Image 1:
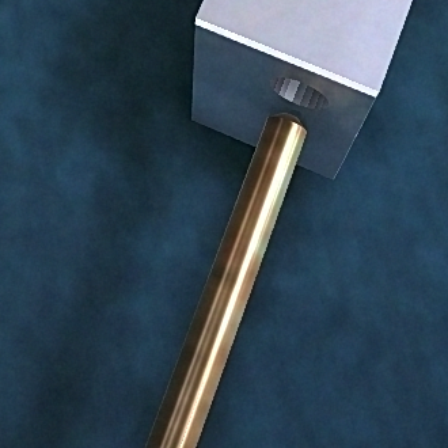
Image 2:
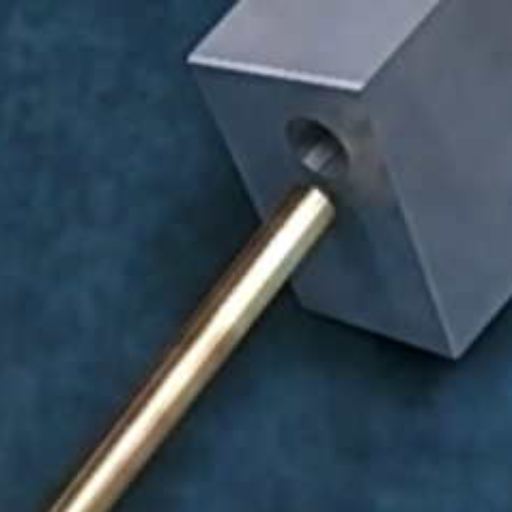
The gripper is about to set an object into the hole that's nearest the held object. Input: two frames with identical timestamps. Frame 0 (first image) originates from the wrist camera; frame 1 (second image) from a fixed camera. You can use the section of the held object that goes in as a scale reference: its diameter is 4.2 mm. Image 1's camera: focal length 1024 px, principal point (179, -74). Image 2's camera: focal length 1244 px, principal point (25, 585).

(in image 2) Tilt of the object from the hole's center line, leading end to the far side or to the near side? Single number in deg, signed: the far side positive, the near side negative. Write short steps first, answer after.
Leading end at (319, 193)
30 mm back along its center line: (96, 483)
If it were straight, that would be at (78, 466)
The difference has a component of 1.7 px to the far side
At about 2.73 px/mm, that's 1.7 / 2.73 = 0.6 mm
Its tail end leans asin(0.6 / 30) = 1° that way, so its leading end points to the near side
Final answer: -1
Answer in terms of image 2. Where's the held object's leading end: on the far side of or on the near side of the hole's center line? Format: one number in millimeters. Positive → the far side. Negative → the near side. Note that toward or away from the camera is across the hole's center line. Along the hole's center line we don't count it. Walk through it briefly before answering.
Image 2: leading end at (319, 193), hole at (317, 148)
Image 1: leading end at (290, 116), hole at (298, 93)
Let g be the gap along the axis, d the offset away from image 2's camera, and s the offset to the right in image 2
s ≈ 2.5 mm
In image 2 it looks 2.3 mm out along the axis: 0.87 g + 0.49 d - 0.01 s = 2.3
In image 1 it looks 0.0 mm across the axis (right is positive): -0.72 d + 0.7 s = 0.0
Solving: g = 1.3 mm, d = 2.4 mm
Final answer: 2.4
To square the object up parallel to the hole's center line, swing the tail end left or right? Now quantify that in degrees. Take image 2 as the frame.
4 deg left
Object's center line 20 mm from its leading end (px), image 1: (219, 311)
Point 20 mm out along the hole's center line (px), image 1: (221, 287)
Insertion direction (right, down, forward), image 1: [0.40, -0.80, 0.44]
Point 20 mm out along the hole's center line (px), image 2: (154, 331)
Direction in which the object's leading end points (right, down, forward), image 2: [0.61, -0.79, 0.09]
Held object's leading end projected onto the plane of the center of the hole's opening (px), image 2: (330, 181)
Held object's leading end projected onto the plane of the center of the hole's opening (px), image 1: (294, 104)
